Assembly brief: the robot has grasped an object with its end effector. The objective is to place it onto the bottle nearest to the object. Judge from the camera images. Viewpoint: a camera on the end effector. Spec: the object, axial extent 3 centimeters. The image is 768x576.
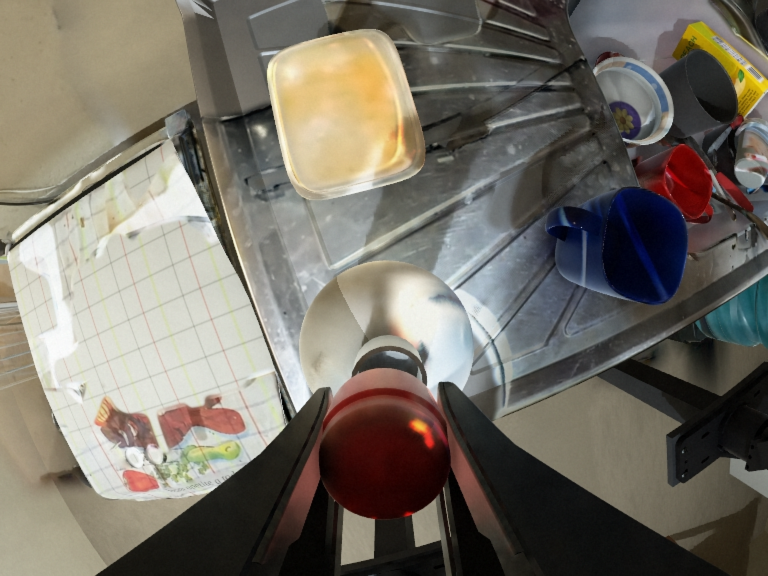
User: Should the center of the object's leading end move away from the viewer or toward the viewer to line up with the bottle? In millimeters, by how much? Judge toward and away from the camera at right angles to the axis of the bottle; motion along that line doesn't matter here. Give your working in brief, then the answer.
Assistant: Leading end at (384, 419), bottle at (389, 382)
Gap along the axis ≈ 15.0 mm
Pushed straight on, it lands at (383, 399)
Its miss has a component of 16.2 px away from the viewer
Scale that way ≈ 3.18 px/mm
Offset = 16.2 / 3.18 = 5.1 mm
=> 5.1 mm toward
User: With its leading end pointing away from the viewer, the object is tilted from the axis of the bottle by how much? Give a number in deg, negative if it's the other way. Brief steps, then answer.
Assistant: If it were straight, the object would be seen about 23° from end-on
It's seen about 19° from end-on
Its tail end leans 23 - 19 = 4° toward the viewer, so its leading end points away from the viewer
=> 4
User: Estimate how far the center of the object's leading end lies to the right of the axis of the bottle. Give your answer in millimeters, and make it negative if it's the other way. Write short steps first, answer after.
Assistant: Leading end at (384, 419), bottle at (389, 382)
Gap along the axis ≈ 15.0 mm
Pushed straight on, it lands at (383, 399)
Its miss has a component of 6.2 px to the left
Scale that way ≈ 3.41 px/mm
Offset = 6.2 / 3.41 = 1.8 mm
=> -1.8
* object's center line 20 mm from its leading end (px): (384, 449)
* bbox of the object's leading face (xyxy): [330, 366, 437, 466]
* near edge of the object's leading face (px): (381, 366)
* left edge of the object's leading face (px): (330, 420)
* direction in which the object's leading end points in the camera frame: [-0.01, 0.01, 1.00]
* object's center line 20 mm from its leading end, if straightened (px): (384, 455)
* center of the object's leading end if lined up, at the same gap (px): (390, 400)
